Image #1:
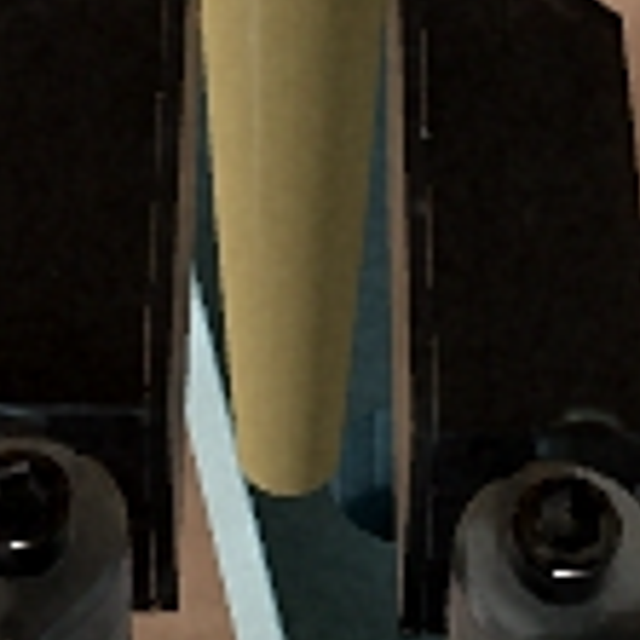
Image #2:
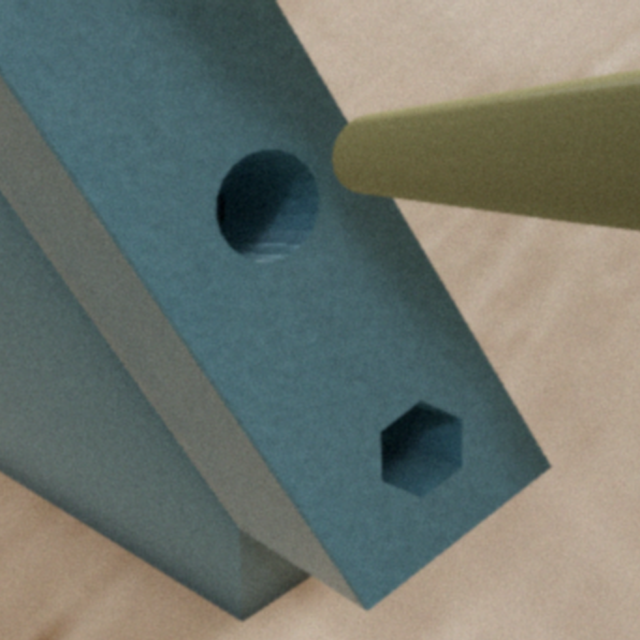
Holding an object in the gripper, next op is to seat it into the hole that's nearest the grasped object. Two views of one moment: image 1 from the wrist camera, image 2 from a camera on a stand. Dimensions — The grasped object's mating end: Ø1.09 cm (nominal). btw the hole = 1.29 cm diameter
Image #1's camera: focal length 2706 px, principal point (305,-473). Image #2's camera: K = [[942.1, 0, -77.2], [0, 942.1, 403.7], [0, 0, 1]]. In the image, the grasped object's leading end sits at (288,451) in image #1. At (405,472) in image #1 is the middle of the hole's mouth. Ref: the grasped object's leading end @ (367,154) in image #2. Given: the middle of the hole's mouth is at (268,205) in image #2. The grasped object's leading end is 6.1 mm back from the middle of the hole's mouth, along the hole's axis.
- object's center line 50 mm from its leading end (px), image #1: (293,17)
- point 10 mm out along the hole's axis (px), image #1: (407,404)
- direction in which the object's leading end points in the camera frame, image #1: [-0.01, 0.82, 0.57]
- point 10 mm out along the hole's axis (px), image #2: (314,203)
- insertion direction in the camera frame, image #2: [-0.14, -0.18, 0.97]
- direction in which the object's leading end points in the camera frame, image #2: [-0.16, -0.25, 0.96]
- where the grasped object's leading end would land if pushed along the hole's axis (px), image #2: (336,158)
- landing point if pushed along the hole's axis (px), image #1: (289,491)

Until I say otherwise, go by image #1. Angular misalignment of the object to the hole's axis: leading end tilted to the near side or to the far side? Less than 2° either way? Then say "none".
near side

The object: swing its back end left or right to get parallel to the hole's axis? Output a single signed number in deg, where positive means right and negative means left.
-1

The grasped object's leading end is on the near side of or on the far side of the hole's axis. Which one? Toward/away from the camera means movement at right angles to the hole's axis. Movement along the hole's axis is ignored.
near side

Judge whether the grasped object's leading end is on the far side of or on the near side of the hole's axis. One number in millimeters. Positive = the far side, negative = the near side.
-1.9

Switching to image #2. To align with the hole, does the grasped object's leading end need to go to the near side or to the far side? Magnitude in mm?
near side, 8.7 mm

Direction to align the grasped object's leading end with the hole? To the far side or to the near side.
near side
